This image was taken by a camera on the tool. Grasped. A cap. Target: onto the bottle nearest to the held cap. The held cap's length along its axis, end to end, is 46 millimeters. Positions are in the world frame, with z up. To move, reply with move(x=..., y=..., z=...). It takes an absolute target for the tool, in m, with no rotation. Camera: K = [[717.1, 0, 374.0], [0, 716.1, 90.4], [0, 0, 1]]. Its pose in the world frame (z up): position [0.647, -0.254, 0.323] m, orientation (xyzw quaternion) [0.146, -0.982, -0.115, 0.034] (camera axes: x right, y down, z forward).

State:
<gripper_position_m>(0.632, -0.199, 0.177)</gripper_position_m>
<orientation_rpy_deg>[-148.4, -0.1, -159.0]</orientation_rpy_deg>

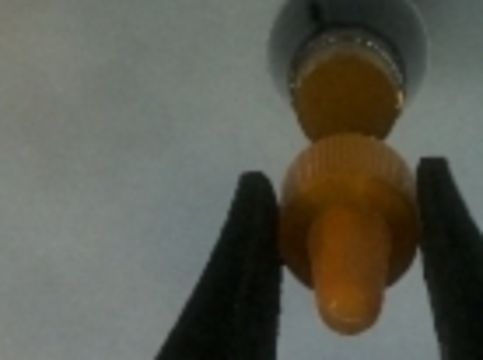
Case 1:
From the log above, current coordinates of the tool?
(0.632, -0.199, 0.177)
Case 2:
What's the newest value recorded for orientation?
[-148.4, -0.1, -159.0]
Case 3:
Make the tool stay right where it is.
move(x=0.632, y=-0.199, z=0.177)
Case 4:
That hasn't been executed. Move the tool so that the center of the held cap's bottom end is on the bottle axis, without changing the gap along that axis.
move(x=0.637, y=-0.215, z=0.177)
